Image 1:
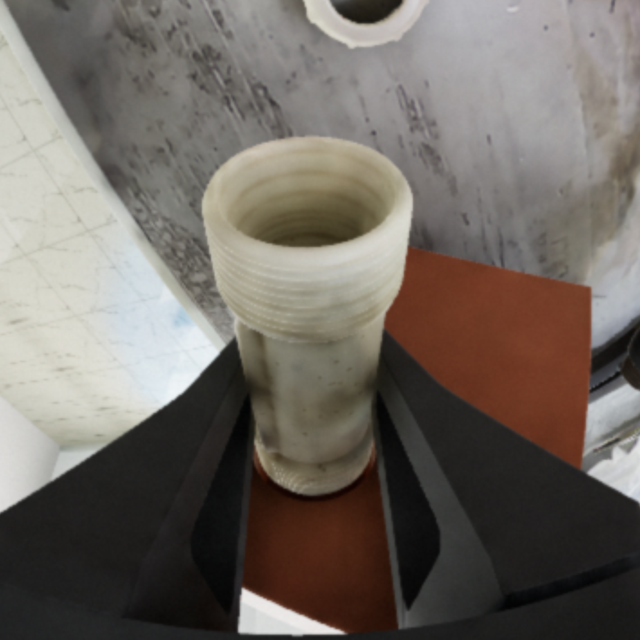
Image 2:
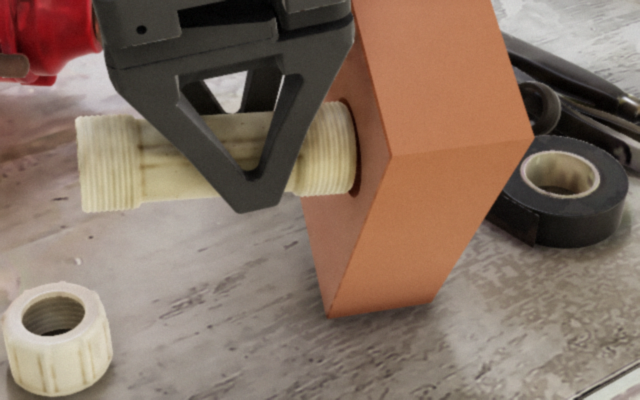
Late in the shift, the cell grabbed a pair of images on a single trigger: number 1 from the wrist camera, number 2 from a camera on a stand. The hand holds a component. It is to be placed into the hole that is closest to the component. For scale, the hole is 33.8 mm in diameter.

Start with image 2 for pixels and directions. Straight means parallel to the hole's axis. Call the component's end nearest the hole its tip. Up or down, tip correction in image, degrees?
Up 3°
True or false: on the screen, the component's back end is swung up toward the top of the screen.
True
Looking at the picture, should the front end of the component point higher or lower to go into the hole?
higher
